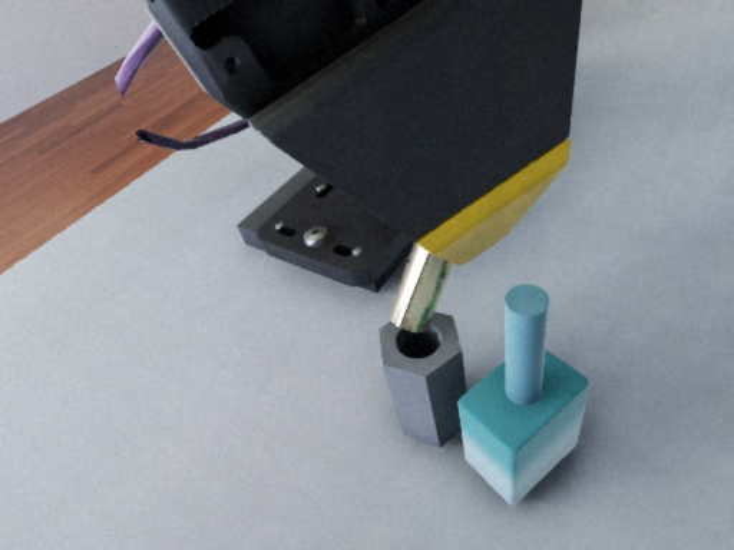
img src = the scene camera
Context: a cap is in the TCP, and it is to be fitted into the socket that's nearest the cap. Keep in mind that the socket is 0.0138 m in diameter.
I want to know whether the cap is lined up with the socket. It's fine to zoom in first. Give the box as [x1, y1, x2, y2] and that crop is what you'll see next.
[300, 200, 480, 380]
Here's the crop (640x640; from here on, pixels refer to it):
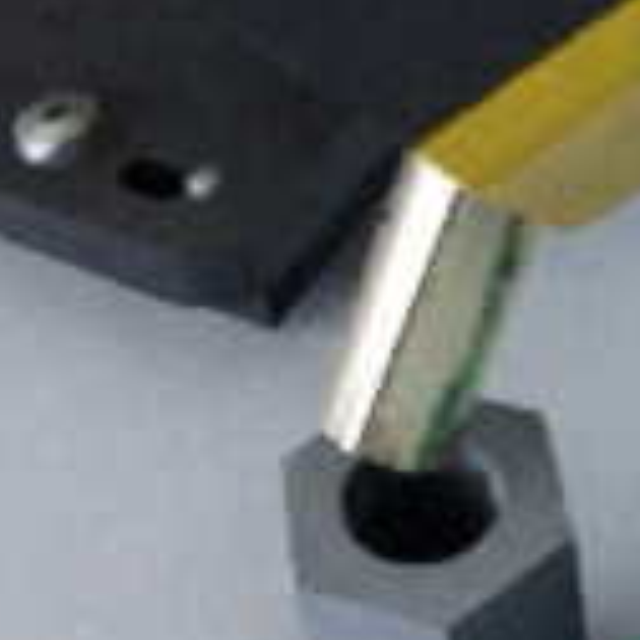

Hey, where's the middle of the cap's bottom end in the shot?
(384, 431)

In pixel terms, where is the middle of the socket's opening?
(420, 497)

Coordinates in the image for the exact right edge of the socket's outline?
(500, 480)

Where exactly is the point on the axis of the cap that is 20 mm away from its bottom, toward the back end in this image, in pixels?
(468, 216)

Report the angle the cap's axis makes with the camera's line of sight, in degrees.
65°

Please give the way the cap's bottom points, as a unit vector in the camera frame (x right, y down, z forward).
[-0.30, 0.88, 0.37]

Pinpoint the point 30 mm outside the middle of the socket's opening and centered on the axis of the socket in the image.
(368, 247)

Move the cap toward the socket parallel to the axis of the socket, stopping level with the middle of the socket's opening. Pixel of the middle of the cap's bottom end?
(394, 475)

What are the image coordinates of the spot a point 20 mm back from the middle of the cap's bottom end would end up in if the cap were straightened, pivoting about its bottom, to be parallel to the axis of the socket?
(348, 263)

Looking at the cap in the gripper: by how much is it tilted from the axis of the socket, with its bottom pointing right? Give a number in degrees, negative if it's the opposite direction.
-30

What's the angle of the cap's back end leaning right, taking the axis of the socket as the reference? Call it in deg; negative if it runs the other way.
+30

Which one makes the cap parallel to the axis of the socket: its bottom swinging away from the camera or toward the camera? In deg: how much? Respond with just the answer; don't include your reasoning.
away, 21°

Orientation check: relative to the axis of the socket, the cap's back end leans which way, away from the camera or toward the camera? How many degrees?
away, 21°

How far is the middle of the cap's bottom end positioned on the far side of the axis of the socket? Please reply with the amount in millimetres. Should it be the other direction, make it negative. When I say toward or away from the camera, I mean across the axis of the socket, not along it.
+2.8

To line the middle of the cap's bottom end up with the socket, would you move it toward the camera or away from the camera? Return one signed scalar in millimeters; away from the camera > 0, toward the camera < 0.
-2.8

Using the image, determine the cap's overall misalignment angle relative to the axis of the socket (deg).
36°
